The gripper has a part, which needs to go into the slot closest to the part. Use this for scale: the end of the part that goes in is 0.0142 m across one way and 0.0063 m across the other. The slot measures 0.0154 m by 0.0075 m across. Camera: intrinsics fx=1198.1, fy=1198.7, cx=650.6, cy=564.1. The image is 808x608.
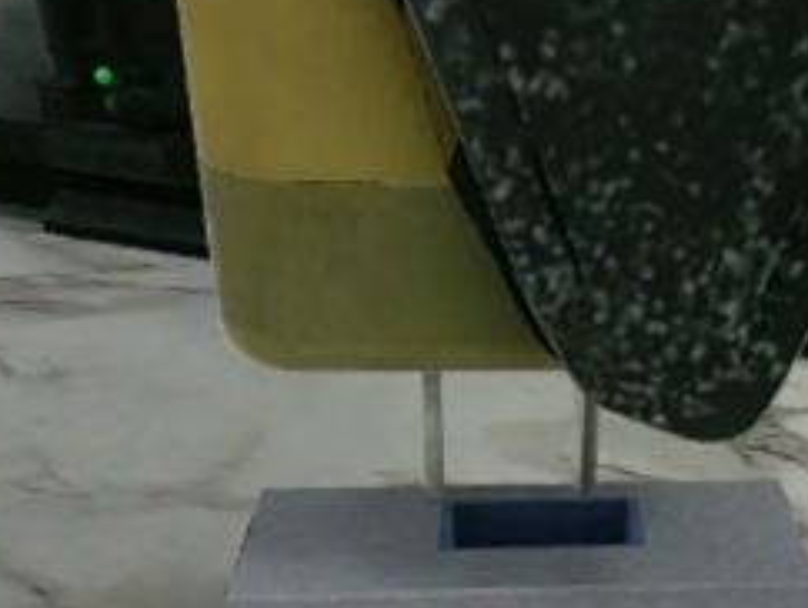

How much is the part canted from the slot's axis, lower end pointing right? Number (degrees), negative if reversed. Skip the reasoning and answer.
-2

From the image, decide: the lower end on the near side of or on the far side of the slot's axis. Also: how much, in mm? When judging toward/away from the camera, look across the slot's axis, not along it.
2.3 mm to the far side

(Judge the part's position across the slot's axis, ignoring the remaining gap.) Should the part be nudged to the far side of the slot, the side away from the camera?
No

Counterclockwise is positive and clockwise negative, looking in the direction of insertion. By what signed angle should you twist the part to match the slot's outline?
-4°

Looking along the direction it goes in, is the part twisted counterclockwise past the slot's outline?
Yes.

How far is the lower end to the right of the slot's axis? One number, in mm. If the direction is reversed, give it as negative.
-2.6
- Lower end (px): (509, 494)
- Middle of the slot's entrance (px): (540, 523)
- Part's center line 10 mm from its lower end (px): (510, 387)
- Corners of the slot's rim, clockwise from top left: (452, 503), (626, 499), (633, 544), (448, 548)
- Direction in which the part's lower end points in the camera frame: [-0.07, 0.85, 0.53]
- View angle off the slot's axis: 59 degrees
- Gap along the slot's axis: 1.6 mm
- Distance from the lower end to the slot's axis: 3.5 mm
